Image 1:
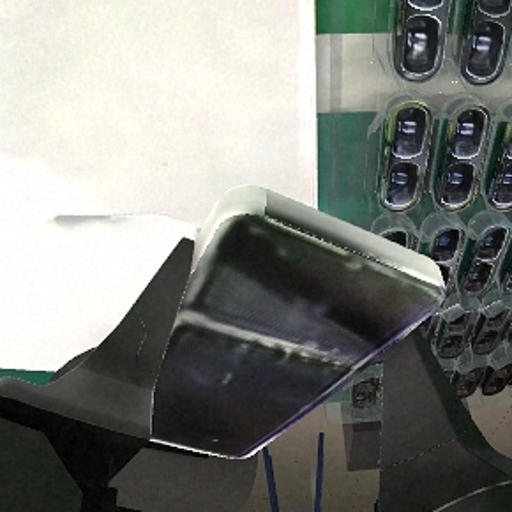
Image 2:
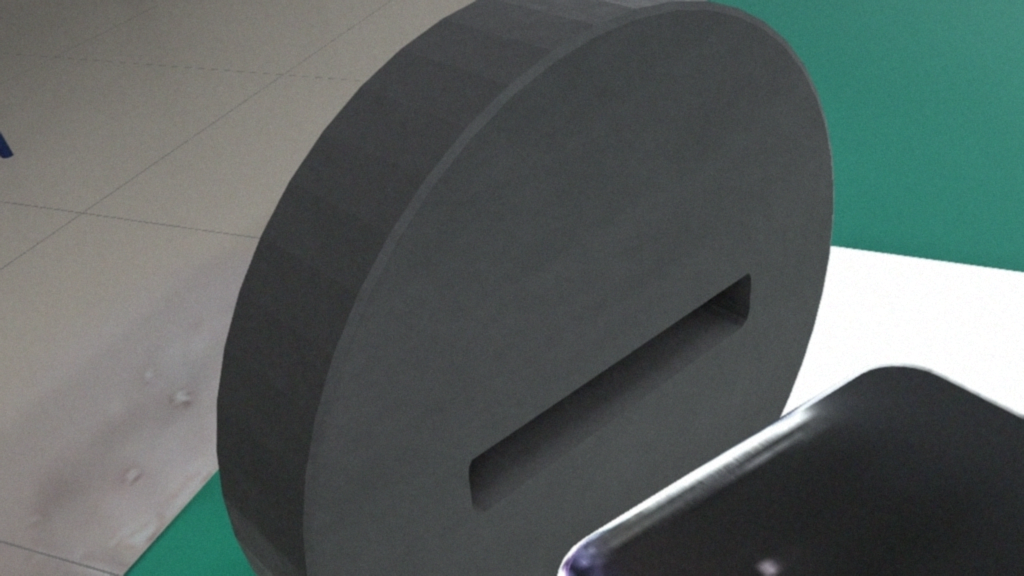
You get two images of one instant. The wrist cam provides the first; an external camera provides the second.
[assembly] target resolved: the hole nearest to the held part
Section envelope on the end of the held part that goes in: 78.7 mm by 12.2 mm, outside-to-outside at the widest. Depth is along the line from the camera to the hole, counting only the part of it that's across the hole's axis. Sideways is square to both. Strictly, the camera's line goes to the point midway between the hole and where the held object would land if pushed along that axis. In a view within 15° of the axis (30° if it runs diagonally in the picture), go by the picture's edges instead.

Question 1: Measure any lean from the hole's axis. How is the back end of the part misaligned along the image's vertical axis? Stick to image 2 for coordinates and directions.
Tilted down

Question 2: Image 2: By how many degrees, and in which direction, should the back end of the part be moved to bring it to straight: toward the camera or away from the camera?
6°, away from the camera

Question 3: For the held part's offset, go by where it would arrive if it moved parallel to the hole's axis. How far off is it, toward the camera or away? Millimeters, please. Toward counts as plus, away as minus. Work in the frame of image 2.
+18.4 mm
